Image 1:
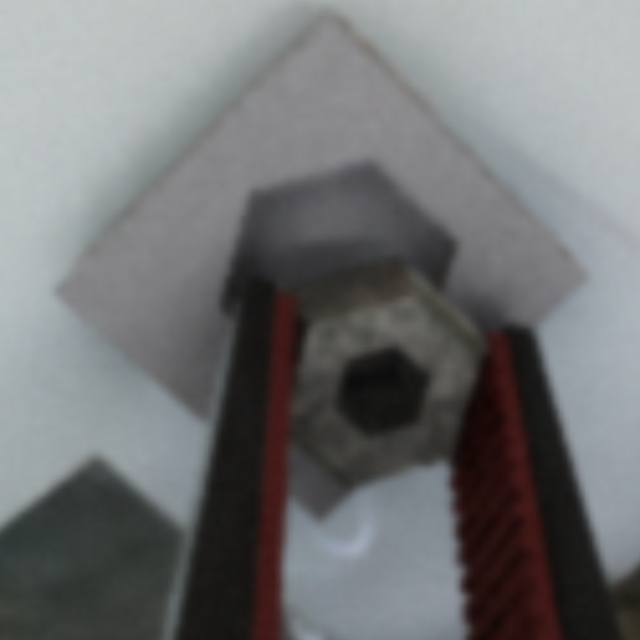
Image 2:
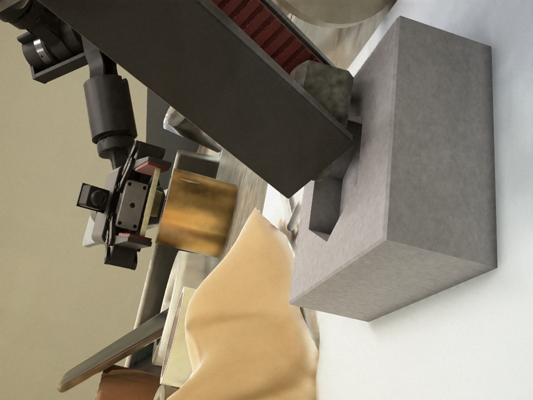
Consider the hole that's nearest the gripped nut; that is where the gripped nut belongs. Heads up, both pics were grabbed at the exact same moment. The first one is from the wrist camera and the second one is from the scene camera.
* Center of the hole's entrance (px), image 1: x=338, y=276
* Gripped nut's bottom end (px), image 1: x=366, y=352
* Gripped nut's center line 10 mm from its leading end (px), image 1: x=376, y=376
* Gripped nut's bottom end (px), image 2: x=334, y=129
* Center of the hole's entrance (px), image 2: x=333, y=176
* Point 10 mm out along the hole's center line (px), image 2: x=300, y=167
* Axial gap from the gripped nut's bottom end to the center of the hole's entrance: 3.1 mm
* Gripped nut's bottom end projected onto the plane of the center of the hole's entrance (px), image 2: x=345, y=132
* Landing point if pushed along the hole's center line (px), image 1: x=365, y=344

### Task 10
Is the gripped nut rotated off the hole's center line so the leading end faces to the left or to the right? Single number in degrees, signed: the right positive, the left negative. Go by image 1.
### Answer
-6

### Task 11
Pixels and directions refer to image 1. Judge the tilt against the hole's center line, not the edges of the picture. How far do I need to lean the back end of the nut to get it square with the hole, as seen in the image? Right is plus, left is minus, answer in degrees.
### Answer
-6°

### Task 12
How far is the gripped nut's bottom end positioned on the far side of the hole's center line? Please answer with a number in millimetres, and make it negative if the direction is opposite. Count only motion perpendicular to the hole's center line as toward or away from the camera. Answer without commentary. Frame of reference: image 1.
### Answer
+12.4

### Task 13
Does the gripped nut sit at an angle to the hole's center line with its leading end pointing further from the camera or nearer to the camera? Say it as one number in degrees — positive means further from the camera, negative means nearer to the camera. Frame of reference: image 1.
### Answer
+2

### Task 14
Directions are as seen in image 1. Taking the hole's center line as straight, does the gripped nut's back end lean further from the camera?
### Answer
No

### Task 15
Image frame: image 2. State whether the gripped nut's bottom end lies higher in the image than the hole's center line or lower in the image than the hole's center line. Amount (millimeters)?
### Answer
Higher, 12.7 mm

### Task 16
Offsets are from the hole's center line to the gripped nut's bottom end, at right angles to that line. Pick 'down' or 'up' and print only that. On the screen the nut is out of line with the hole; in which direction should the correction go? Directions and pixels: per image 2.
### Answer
down
